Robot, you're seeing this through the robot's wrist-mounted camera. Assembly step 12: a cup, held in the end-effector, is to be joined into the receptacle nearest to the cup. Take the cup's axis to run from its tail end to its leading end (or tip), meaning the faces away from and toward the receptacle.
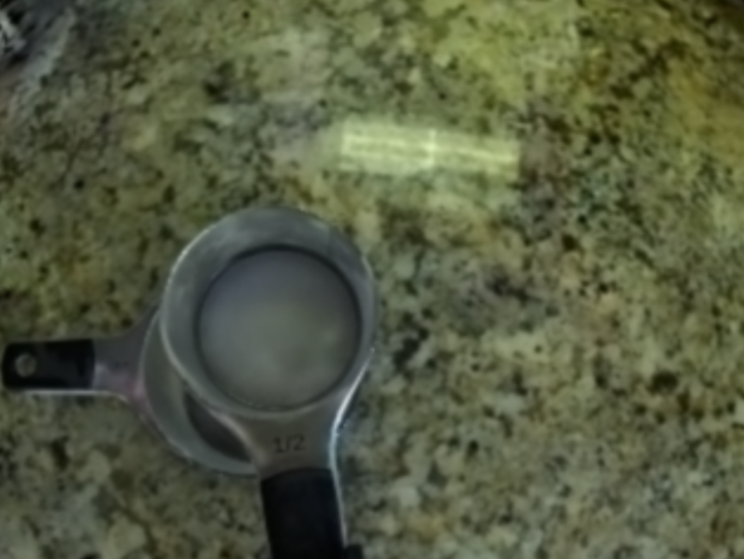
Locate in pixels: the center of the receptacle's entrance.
(247, 362)
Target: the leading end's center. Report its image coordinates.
(277, 327)
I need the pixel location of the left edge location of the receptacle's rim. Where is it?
(141, 364)
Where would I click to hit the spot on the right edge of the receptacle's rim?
(359, 361)
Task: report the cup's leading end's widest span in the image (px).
171
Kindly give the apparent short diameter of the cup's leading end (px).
166
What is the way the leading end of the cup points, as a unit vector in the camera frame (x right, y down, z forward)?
[0.04, 0.02, 1.00]
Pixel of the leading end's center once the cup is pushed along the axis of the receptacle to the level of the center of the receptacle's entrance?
(278, 329)
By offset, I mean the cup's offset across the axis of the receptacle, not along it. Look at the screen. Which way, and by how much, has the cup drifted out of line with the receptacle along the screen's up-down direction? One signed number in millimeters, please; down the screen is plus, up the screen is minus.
-12.7 mm
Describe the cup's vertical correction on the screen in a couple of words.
Move it down
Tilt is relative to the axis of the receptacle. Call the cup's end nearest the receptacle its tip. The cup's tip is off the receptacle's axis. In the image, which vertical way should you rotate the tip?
Down
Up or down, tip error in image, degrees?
Up 3°
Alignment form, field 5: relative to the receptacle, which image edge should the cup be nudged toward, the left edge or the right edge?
Left edge
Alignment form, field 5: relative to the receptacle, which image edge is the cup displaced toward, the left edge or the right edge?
Right edge
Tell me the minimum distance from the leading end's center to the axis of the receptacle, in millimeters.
17.2
